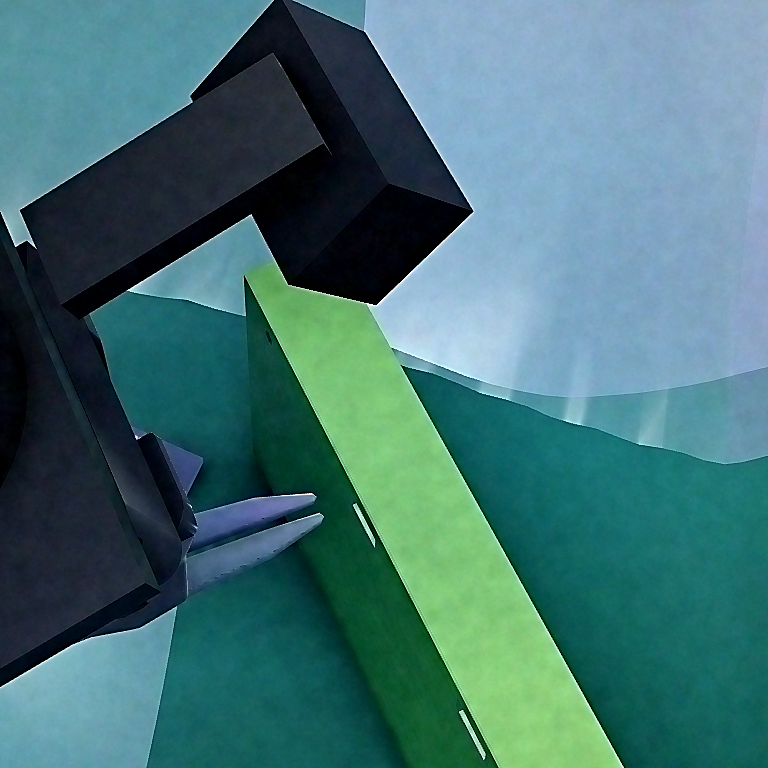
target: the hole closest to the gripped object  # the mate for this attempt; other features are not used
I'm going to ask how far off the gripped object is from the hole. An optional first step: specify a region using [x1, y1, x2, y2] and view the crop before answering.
[150, 350, 420, 620]
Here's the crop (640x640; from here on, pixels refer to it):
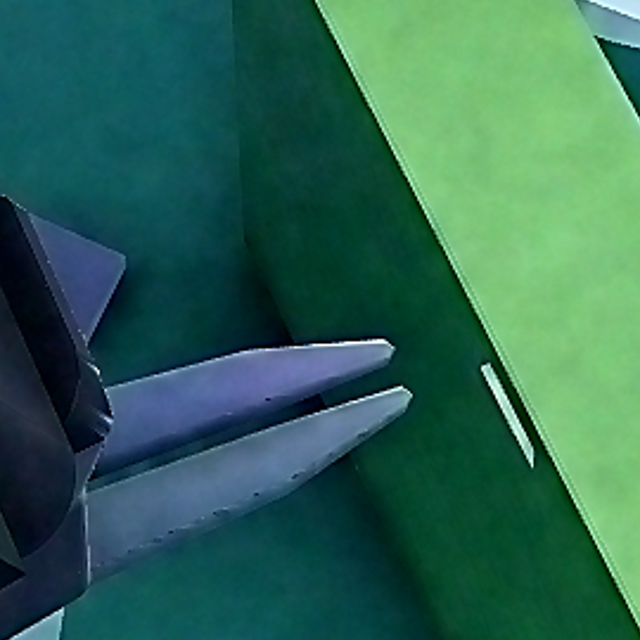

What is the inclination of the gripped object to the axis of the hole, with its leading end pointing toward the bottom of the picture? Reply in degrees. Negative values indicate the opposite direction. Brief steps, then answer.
Leading end at [405, 370]
20 mm back along its center line: [217, 438]
If it were straight, that would be at [217, 446]
The difference has a component of 7.3 px toward the top of the picture
At about 10.33 px/mm, that's 7.3 / 10.33 = 0.7 mm
Its back end leans asin(0.7 / 20) = 2° that way, so its leading end points toward the bottom of the picture
So: 2

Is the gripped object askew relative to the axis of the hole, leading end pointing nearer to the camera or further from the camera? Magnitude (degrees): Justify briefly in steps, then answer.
Leading end at [405, 370]
20 mm back along its center line: [217, 438]
If it were straight, that would be at [217, 446]
The difference has a component of 2.3 px nearer to the camera
At about 1.45 px/mm, that's 2.3 / 1.45 = 1.6 mm
Its back end leans asin(1.6 / 20) = 5° that way, so its leading end points further from the camera
So: Further, 5°

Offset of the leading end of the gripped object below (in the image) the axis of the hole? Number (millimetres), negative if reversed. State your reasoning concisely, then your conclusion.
Leading end at [405, 370], hole at [506, 408]
Gap along the axis ≈ 8.0 mm
Pushed straight in, it lands at [478, 340]
Its miss has a component of 72.9 px toward the top of the picture
Scale that way ≈ 10.13 px/mm
Offset = 72.9 / 10.13 = 7.2 mm
So: -7.2

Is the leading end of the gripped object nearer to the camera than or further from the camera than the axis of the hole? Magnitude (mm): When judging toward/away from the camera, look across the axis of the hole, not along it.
Further, 0.4 mm
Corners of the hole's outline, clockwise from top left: [481, 347], [534, 450], [532, 468], [480, 366]
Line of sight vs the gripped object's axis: 75°
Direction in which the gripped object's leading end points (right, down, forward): [0.90, -0.31, 0.33]
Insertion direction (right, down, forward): [0.90, -0.35, 0.25]
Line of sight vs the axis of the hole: 78°
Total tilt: 5°
